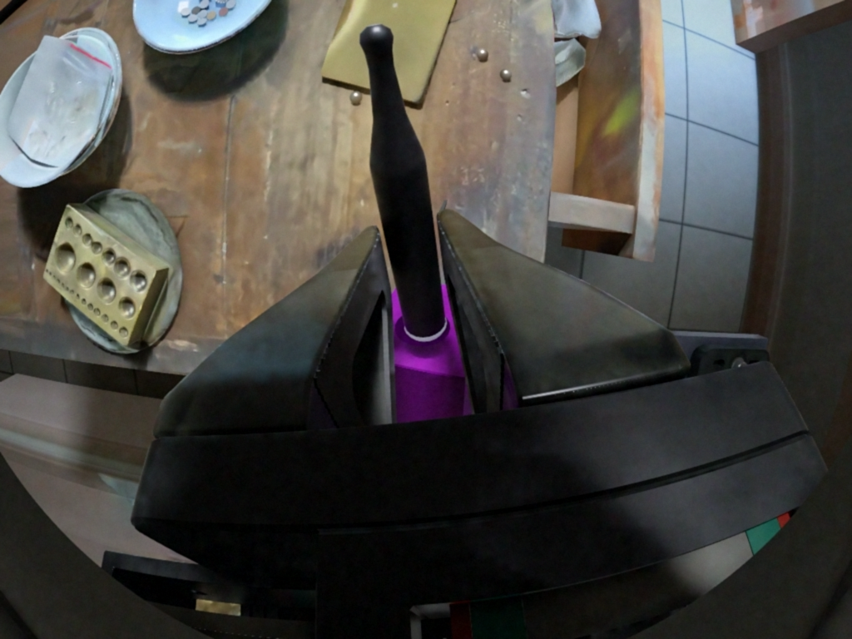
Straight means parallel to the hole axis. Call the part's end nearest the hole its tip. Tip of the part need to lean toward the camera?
Yes

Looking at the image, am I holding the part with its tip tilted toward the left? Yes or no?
No

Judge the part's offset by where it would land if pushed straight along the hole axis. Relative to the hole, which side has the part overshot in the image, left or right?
Right

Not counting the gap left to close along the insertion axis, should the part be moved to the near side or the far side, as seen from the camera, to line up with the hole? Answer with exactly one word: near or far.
far
